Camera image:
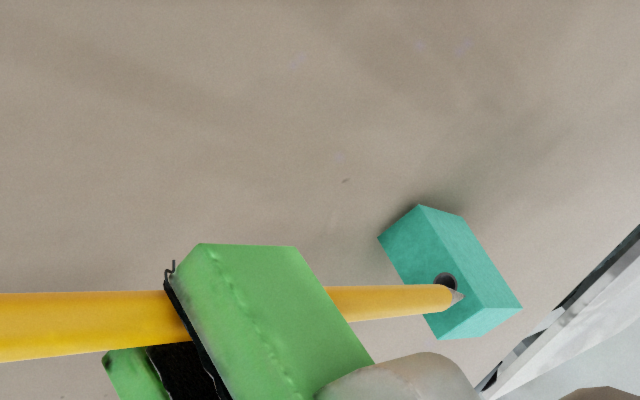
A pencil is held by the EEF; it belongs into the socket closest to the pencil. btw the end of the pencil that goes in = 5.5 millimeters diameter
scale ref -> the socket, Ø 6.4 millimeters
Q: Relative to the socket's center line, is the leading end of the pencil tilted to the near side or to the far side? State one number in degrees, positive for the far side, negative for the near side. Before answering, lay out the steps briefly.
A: Leading end at (464, 296)
50 mm back along its center line: (390, 301)
If it were straight, that would be at (381, 292)
The difference has a component of 9.0 px to the near side
At about 3.89 px/mm, that's 9.0 / 3.89 = 2.3 mm
Its back end leans asin(2.3 / 50) = 3° that way, so its leading end points to the far side
Answer: 3
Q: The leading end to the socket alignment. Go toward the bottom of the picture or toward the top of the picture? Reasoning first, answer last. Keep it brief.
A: Leading end at (464, 296), socket at (445, 285)
Gap along the axis ≈ 0.8 mm
Pushed straight in, it lands at (466, 296)
Its miss has a component of 9.3 px toward the bottom of the picture
Scale that way ≈ 3.44 px/mm
Offset = 9.3 / 3.44 = 2.7 mm
Answer: Up
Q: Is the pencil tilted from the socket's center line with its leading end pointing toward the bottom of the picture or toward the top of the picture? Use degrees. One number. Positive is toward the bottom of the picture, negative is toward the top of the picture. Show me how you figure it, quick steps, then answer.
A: Leading end at (464, 296)
50 mm back along its center line: (390, 301)
If it were straight, that would be at (381, 292)
The difference has a component of 8.5 px toward the bottom of the picture
At about 4.43 px/mm, that's 8.5 / 4.43 = 1.9 mm
Its back end leans asin(1.9 / 50) = 2° that way, so its leading end points toward the top of the picture
Answer: -2
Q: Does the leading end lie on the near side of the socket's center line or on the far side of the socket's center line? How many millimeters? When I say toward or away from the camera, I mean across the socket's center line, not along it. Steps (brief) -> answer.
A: Leading end at (464, 296), socket at (445, 285)
Gap along the axis ≈ 0.8 mm
Pushed straight in, it lands at (466, 296)
Its miss has a component of 21.4 px to the near side
Scale that way ≈ 3.22 px/mm
Offset = 21.4 / 3.22 = 6.6 mm
Answer: Near side, 6.6 mm
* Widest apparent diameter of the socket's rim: 22 px
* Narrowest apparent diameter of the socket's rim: 20 px
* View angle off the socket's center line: 24°
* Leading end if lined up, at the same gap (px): (443, 285)
